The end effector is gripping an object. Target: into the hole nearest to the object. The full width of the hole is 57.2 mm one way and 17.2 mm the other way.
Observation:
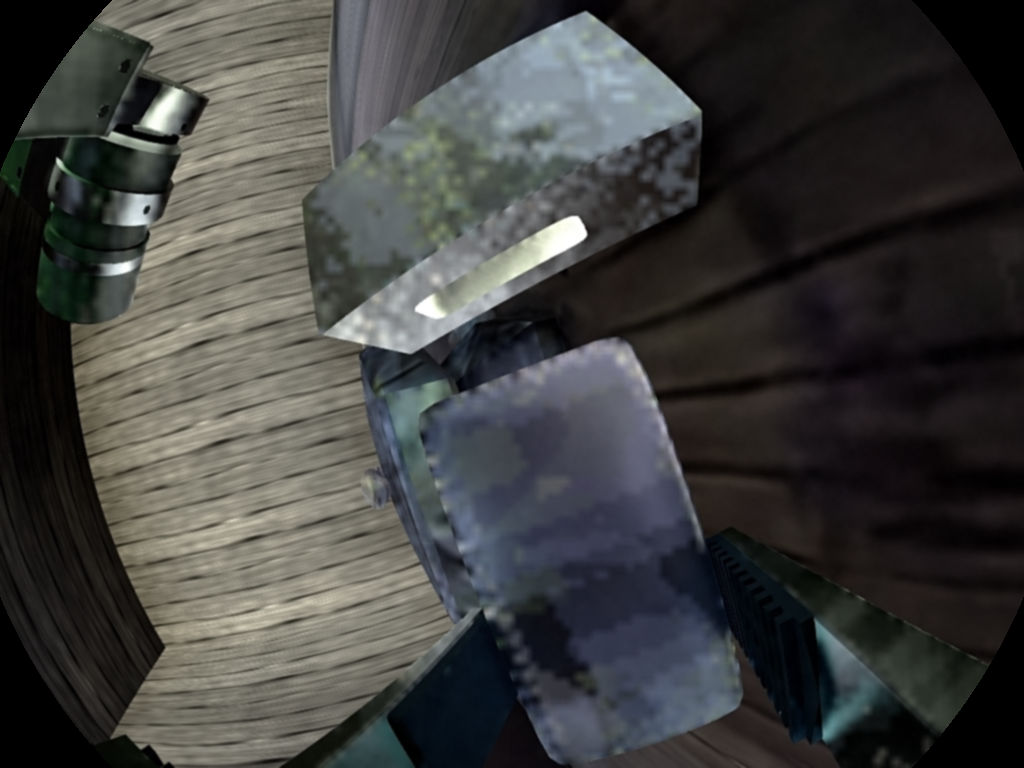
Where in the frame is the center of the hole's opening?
(499,271)
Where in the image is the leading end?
(520,375)
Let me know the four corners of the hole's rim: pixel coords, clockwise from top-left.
(409,309), (576,211), (589,237), (439,320)
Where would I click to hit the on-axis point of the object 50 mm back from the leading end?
(595,581)
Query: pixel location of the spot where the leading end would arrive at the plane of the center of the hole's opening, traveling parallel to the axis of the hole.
(470,248)
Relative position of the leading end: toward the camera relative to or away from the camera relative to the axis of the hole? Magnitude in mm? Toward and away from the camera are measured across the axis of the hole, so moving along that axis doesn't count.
toward, 17.6 mm
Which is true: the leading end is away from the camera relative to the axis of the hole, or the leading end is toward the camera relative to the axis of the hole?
toward
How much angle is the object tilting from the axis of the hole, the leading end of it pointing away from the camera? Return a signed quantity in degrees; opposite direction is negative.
1
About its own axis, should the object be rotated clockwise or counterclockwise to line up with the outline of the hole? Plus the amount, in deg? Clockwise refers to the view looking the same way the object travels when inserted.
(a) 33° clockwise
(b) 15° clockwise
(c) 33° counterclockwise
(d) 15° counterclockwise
d
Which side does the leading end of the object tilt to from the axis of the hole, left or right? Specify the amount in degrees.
right, 1°
